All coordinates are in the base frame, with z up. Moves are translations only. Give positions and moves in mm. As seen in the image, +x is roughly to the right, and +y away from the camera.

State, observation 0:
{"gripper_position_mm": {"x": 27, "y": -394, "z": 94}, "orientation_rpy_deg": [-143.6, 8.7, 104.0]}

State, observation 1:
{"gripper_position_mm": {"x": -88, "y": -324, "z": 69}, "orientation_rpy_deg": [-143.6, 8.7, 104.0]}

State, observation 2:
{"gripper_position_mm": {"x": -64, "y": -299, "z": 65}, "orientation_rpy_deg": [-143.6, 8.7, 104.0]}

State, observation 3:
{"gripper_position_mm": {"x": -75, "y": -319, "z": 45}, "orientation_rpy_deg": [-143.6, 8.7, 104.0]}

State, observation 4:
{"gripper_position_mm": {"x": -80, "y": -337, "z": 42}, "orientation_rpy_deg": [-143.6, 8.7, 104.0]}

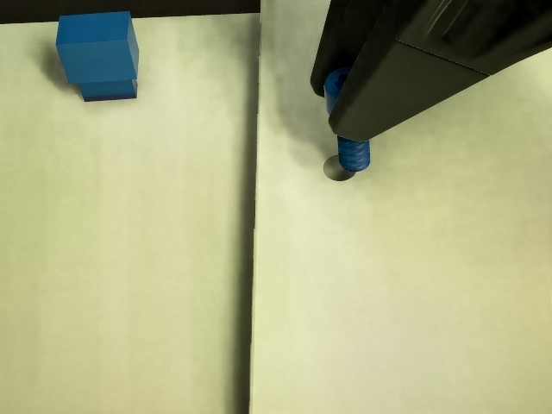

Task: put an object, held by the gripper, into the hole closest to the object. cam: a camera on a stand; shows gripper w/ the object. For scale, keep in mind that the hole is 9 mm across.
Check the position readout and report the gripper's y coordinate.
-337 mm
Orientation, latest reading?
[-143.6, 8.7, 104.0]
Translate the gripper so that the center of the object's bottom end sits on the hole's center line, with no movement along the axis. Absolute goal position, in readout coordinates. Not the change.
{"x": -84, "y": -336, "z": 42}
